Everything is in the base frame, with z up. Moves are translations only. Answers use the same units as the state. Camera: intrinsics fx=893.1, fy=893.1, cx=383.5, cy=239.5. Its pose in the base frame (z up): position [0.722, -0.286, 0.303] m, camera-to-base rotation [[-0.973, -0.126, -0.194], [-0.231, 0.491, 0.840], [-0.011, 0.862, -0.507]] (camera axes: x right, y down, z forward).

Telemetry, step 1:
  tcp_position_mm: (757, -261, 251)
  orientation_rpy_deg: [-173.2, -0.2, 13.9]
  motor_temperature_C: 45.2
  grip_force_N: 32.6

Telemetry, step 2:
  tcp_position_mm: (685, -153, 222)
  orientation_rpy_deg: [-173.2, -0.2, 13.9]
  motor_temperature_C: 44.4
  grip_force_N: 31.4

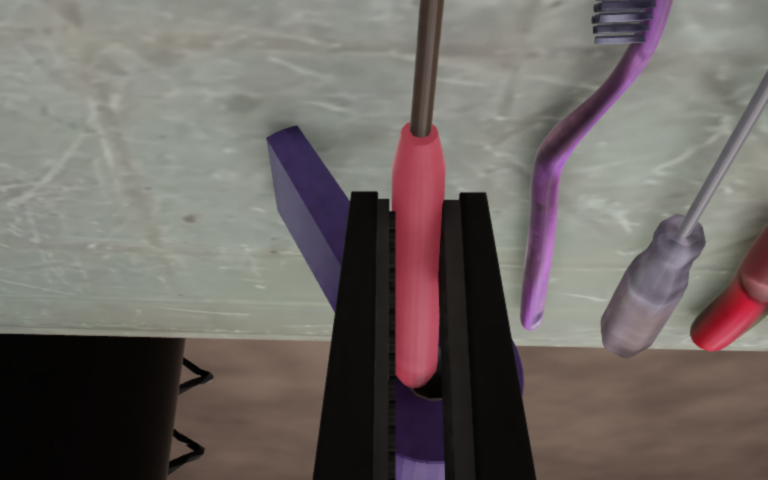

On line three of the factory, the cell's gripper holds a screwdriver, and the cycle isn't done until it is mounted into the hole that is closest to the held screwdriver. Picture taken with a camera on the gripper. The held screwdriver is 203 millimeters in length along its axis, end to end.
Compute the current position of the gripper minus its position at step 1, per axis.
(-72, 108, -29)
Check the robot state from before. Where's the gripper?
(685, -153, 222)
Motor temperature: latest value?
44.4 C
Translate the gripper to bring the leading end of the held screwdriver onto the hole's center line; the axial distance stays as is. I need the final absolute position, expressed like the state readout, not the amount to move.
(681, -154, 221)
